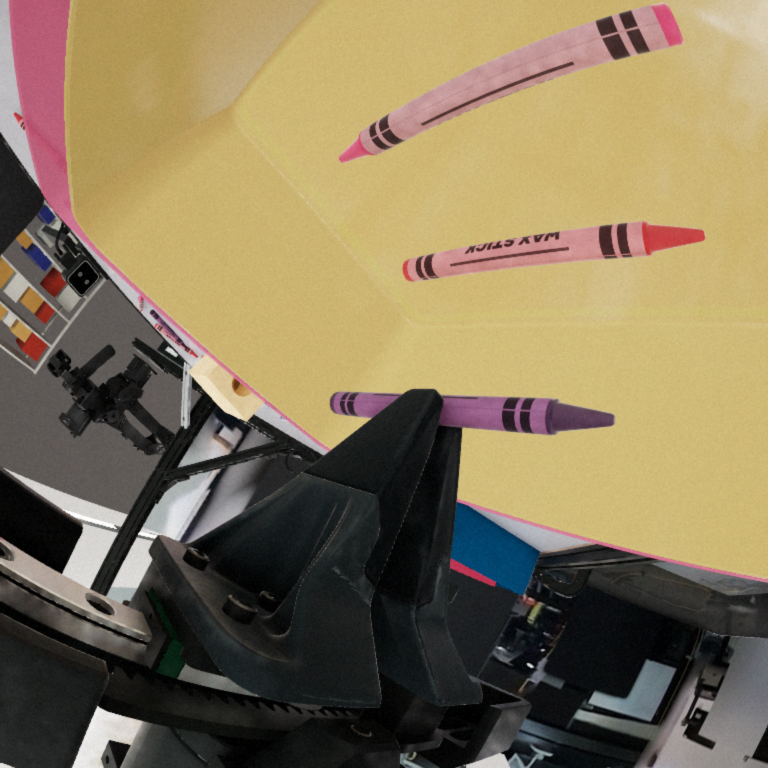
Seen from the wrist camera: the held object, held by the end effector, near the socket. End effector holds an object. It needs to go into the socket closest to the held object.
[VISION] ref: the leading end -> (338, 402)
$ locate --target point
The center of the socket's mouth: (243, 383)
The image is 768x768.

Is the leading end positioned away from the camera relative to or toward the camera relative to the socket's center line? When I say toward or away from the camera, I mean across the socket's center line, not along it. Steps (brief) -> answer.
Leading end at (338, 402), socket at (243, 383)
Gap along the axis ≈ 84.4 mm
Pushed straight in, it lands at (247, 383)
Its miss has a component of 3.4 px away from the camera
Scale that way ≈ 1.72 px/mm
Offset = 3.4 / 1.72 = 2.0 mm
Answer: away

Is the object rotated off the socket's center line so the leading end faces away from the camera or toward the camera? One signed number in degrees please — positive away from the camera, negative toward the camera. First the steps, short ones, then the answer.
If it were straight, the object would be seen about 36° from end-on
It's seen about 36° from end-on
Its tail end leans 36 - 36 = 0°
Answer: 0

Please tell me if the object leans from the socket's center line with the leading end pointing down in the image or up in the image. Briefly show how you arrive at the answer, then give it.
Leading end at (338, 402)
50 mm back along its center line: (451, 410)
If it were straight, that would be at (448, 425)
The difference has a component of 15.2 px up in the image
At about 3.82 px/mm, that's 15.2 / 3.82 = 4.0 mm
Its tail end leans asin(4.0 / 50) = 5° that way, so its leading end points down in the image
Answer: down
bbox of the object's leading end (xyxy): [328, 391, 346, 414]
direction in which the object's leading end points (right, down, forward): [-0.68, -0.01, 0.73]
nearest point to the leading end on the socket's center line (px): (333, 404)
